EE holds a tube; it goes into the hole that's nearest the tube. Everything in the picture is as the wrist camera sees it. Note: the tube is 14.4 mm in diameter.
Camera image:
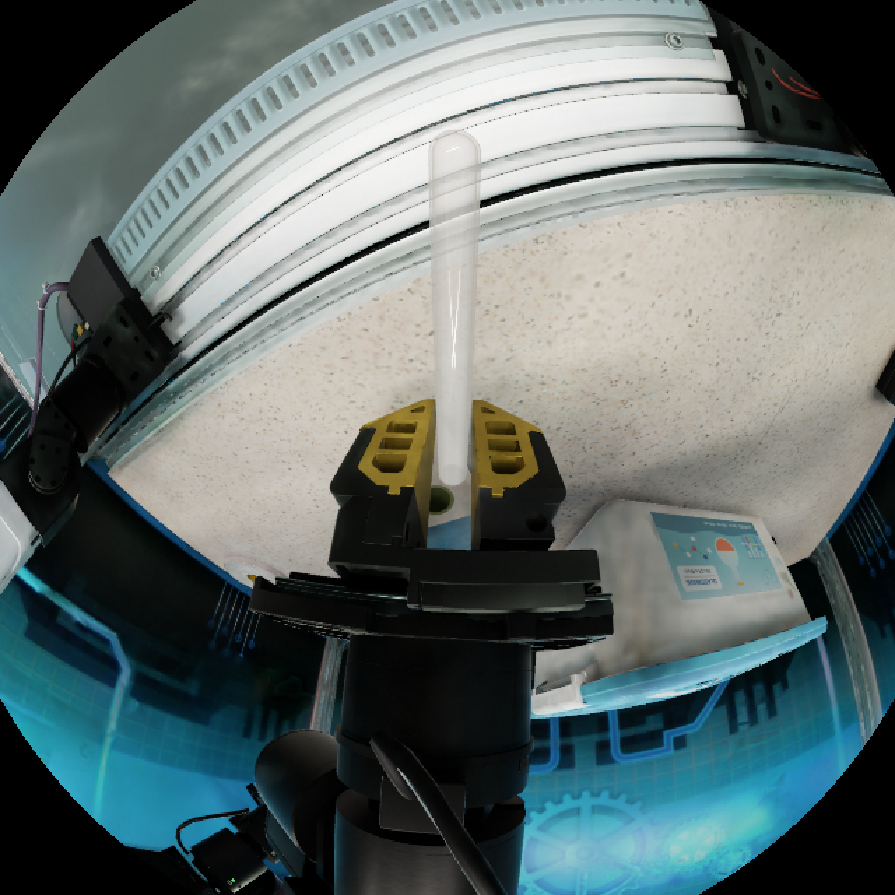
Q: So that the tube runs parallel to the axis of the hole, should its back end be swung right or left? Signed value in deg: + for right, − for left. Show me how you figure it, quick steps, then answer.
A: Leading end at (452,474)
50 mm back along its center line: (453,402)
If it were straight, that would be at (453,395)
The difference has a component of 0.4 px left
At about 2.4 px/mm, that's 0.4 / 2.4 = 0.2 mm
Its back end leans asin(0.2 / 50) = 0° that way
=> 0

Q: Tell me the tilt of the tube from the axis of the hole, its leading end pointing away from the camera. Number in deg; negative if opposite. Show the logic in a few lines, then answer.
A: Leading end at (452,474)
50 mm back along its center line: (453,402)
If it were straight, that would be at (453,395)
The difference has a component of 6.6 px towards the camera
At about 1.42 px/mm, that's 6.6 / 1.42 = 4.6 mm
Its back end leans asin(4.6 / 50) = 5° that way, so its leading end points away from the camera
=> 5

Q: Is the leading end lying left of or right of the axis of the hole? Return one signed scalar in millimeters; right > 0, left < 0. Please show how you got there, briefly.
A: Leading end at (452,474), hole at (435,499)
Gap along the axis ≈ 21.6 mm
Pushed straight in, it lands at (452,499)
Its miss has a component of 16.7 px right
Scale that way ≈ 1.77 px/mm
Offset = 16.7 / 1.77 = 9.4 mm
=> 9.4
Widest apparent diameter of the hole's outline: 31 px
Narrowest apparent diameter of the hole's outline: 24 px
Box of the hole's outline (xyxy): [420, 487, 450, 512]
